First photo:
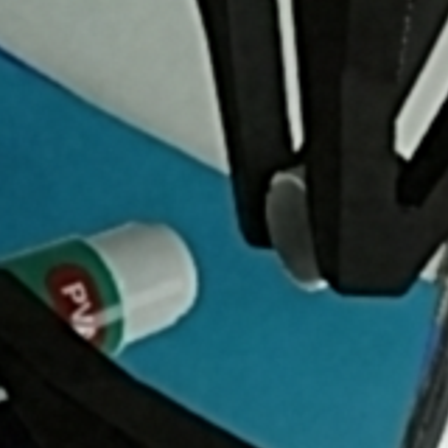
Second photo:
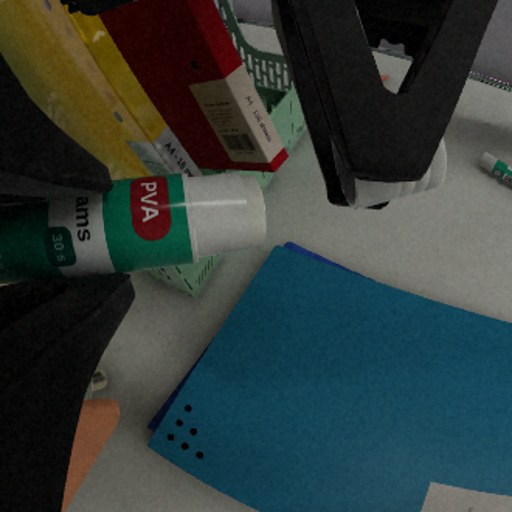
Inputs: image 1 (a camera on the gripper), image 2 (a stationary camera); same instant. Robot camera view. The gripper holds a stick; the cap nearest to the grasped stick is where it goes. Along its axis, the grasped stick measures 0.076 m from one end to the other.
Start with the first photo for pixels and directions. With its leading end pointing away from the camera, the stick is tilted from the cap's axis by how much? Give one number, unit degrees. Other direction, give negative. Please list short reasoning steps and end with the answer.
If it were straight, the stick would be seen about 70° from end-on
It's seen about 54° from end-on
Its tail end leans 70 - 54 = 16° towards the camera, so its leading end points away from the camera
Answer: 16

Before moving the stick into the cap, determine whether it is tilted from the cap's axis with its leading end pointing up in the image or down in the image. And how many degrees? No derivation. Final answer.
Up, 5°

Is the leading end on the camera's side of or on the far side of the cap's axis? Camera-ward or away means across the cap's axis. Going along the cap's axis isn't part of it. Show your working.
The first photo: leading end at (166, 268), cap at (295, 231)
The second photo: leading end at (258, 209), cap at (343, 165)
Let g be the gap along the axis, d the offset away from the first photo's camera, and s the offset downward in the first photo
s ≈ 0.3 mm
In the first photo it looks 21.5 mm out along the axis: 0.89 g + 0.45 d = 21.5
In the second photo it looks 5.2 mm across the axis (down is positive): 0.65 d + 0.76 s = 5.2
Solving: g = 20.3 mm, d = 7.6 mm
Answer: Far side
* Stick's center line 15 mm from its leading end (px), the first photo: (91, 296)
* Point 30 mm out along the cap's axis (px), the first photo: (123, 277)
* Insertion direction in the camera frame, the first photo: [0.95, -0.21, 0.25]
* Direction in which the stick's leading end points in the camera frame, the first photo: [0.83, -0.23, 0.51]
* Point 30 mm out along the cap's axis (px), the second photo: (206, 197)
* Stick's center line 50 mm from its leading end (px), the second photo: (41, 234)
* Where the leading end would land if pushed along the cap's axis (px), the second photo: (343, 188)
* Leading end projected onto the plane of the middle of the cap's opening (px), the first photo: (275, 238)

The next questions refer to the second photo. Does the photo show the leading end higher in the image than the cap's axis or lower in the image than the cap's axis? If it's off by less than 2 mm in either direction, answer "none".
Lower
